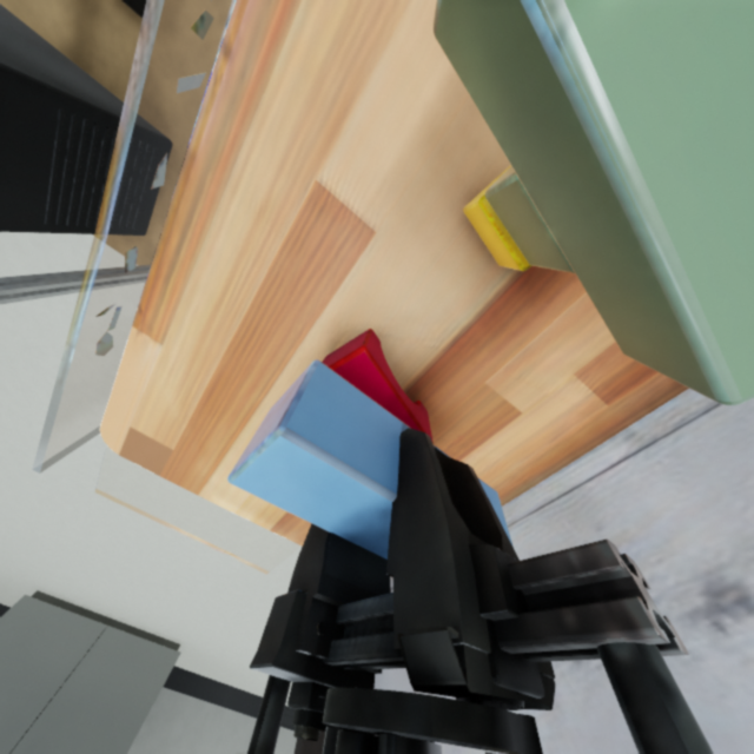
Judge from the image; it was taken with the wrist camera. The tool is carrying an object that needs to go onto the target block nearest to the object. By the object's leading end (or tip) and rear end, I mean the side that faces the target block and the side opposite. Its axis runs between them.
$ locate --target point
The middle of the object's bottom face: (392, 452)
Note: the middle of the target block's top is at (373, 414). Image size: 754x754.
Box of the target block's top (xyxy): [306, 345, 435, 469]
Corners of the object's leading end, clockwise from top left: (316, 355), (498, 490), (441, 514), (270, 407)
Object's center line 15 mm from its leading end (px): (390, 489)
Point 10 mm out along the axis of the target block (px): (371, 428)
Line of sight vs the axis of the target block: 35°
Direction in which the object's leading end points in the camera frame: [0.10, -0.58, 0.81]
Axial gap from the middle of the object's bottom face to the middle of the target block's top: 24.4 mm
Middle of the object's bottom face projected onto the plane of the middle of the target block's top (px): (394, 415)
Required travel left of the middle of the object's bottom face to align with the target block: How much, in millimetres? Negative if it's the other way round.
9.3
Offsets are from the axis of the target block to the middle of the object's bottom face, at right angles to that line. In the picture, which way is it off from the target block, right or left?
right
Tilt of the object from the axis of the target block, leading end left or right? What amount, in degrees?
0°
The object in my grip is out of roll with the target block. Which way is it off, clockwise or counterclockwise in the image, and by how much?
Counterclockwise, by 14°.
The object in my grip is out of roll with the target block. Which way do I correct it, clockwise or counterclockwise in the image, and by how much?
Clockwise, by 14°.
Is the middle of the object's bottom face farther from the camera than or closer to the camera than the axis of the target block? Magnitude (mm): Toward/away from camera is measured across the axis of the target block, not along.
0.9 mm closer
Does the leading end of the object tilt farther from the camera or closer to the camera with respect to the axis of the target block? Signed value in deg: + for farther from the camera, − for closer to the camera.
-9
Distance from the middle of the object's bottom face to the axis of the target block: 9.3 mm
